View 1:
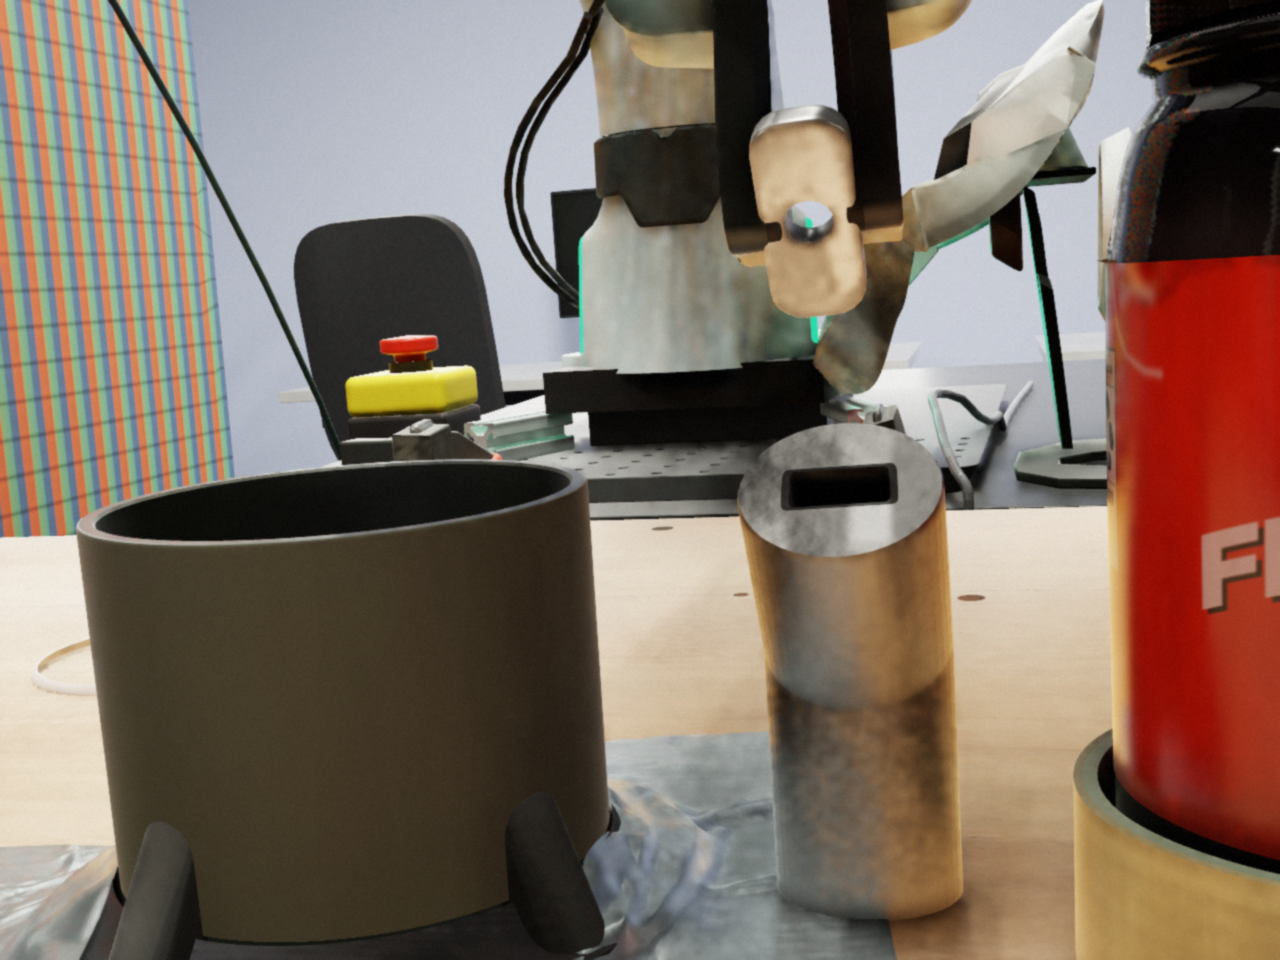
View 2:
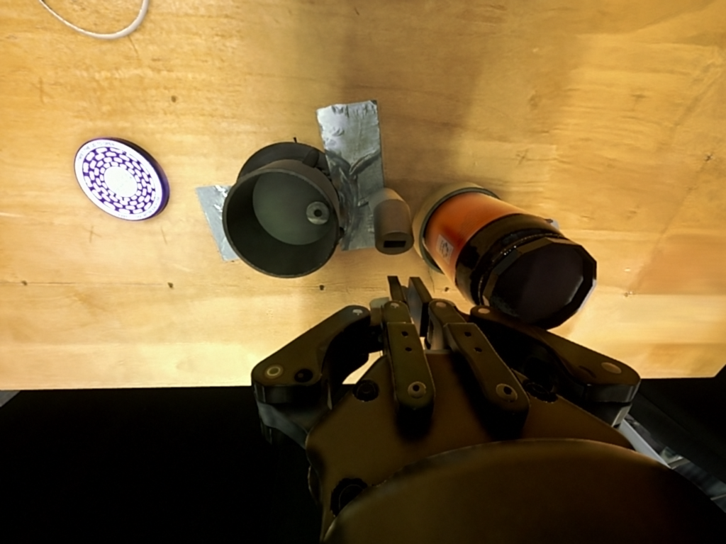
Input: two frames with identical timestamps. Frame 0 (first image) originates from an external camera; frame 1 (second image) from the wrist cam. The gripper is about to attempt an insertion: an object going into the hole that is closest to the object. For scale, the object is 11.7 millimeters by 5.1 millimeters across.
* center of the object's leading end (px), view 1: (822, 308)
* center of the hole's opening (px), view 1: (839, 486)
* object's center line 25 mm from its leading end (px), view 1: (796, 116)
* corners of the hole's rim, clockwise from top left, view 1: (789, 472), (889, 465), (890, 501), (788, 507)
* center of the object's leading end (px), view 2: (399, 286)
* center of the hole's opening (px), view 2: (394, 244)
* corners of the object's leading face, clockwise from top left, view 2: (392, 284), (407, 285), (405, 289), (391, 288)
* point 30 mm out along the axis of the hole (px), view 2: (398, 279)
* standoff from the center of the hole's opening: 33.4 mm
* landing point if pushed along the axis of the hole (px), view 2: (395, 247)
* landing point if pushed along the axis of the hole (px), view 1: (845, 506)
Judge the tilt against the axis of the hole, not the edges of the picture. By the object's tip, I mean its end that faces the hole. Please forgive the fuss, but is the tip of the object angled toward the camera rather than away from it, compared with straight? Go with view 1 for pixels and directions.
Yes
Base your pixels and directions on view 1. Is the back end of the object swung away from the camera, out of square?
Yes
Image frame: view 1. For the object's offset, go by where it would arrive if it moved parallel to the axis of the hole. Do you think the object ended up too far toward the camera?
Yes
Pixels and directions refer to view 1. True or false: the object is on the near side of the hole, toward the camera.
True
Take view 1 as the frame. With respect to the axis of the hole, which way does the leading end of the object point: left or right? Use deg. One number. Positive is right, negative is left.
+1
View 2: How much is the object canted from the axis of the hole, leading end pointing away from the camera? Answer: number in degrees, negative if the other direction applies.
+6
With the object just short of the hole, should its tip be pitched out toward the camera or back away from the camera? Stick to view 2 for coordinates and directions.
Out toward the camera
